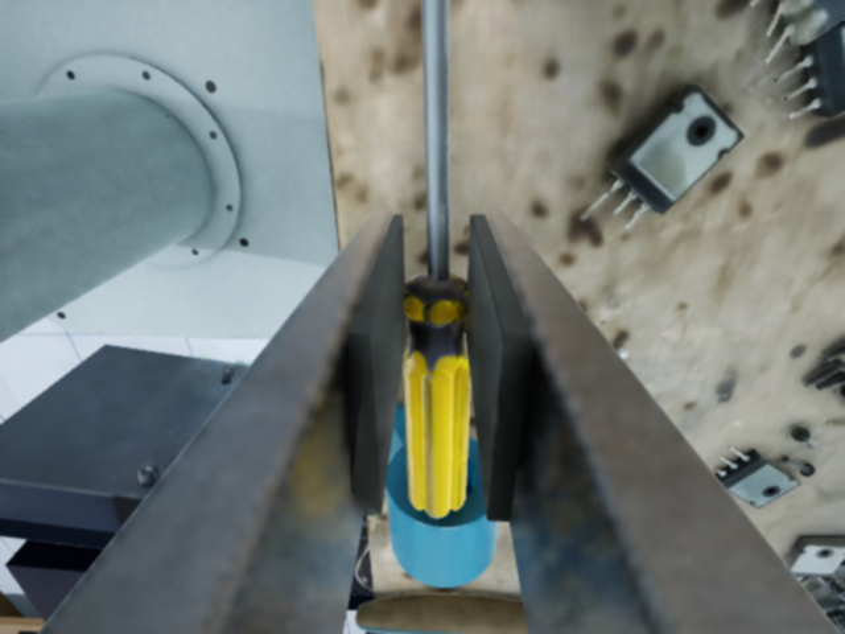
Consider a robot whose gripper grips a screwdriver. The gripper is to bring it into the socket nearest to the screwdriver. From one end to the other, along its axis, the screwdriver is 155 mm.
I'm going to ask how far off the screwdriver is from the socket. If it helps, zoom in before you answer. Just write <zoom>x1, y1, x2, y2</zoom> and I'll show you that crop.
<zoom>270, 244, 660, 634</zoom>
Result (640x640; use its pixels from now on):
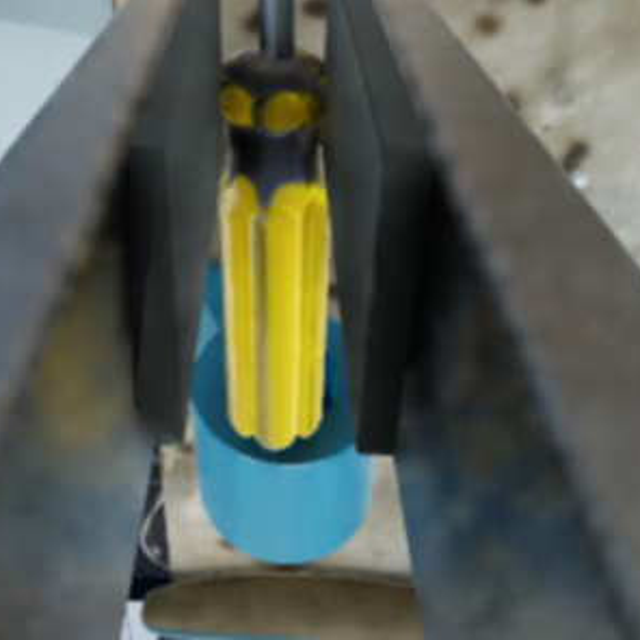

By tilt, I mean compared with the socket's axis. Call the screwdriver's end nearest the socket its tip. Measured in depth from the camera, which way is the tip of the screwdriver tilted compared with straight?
Toward the camera

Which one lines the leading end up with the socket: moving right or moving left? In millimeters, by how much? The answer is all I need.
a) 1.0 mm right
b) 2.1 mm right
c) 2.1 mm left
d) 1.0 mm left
b

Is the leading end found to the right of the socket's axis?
no

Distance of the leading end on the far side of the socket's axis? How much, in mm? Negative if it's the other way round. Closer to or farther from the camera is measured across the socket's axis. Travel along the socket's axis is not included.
-11.0

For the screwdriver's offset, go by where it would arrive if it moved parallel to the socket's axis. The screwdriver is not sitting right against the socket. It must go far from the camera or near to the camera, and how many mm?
Far from the camera, by 11.0 mm.

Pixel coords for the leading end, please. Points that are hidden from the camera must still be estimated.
(274, 414)

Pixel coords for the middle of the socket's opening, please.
(286, 377)

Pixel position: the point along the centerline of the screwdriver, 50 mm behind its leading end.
(273, 173)

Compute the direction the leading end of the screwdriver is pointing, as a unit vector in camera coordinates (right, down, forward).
[0.02, 0.89, 0.46]

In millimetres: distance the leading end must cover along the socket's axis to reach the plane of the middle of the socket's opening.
3.6 mm

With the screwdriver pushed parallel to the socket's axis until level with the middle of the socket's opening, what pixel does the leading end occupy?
(274, 427)
